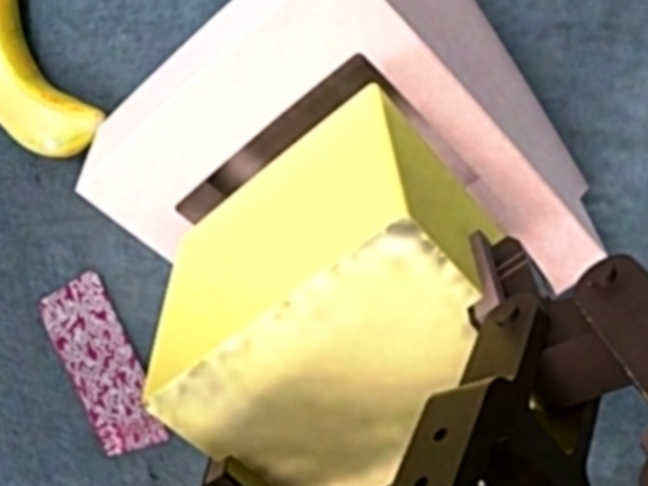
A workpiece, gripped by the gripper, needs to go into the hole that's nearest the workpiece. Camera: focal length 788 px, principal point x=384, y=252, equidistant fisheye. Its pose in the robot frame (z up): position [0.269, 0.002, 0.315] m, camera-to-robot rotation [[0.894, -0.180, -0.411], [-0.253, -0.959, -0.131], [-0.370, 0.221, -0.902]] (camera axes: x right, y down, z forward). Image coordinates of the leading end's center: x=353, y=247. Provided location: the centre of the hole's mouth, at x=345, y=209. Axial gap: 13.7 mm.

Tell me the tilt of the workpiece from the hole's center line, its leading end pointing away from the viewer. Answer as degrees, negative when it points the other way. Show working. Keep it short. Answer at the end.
If it were straight, the workpiece would be seen about 39° from end-on
It's seen about 31° from end-on
Its tail end leans 39 - 31 = 8° toward the viewer, so its leading end points away from the viewer
So: 8
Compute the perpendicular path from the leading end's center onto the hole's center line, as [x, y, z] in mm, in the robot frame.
[0.1, 3.0, 2.0]
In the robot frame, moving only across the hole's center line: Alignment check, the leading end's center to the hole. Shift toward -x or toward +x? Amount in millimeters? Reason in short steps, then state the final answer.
Move to the right ≈ -1.2 mm, along [0.89, -0.15, -0.43]
Move away from the viewer ≈ -3.4 mm, along [-0.34, -0.83, -0.43]
x: -1.2 × 0.89 + -3.4 × -0.34 = 0.1 mm
So: 0.1 mm +x
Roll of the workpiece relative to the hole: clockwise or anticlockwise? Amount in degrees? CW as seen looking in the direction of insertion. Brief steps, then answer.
Across its leading end, its midline runs from x=262, y=314 to x=454, y=174
Matched to the hole, that would run from x=265, y=316 to x=451, y=171
So it's rolled about 2° clockwise
So: 2 degrees clockwise
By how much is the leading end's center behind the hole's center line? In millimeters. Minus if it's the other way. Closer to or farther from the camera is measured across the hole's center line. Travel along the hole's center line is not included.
3.4
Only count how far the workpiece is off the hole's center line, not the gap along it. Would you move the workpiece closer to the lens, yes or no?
Yes
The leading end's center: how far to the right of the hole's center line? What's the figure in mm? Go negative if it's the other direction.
1.2
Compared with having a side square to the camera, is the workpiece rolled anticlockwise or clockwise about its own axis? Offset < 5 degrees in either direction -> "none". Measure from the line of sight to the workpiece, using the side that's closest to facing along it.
Anticlockwise
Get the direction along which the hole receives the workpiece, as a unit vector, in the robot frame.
[-0.30, 0.53, -0.79]
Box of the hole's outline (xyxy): [170, 49, 513, 333]
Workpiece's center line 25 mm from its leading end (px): x=359, y=298
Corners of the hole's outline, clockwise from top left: x=170, y=207, x=359, y=49, x=513, y=212, x=335, y=333
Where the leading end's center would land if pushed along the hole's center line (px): x=350, y=218
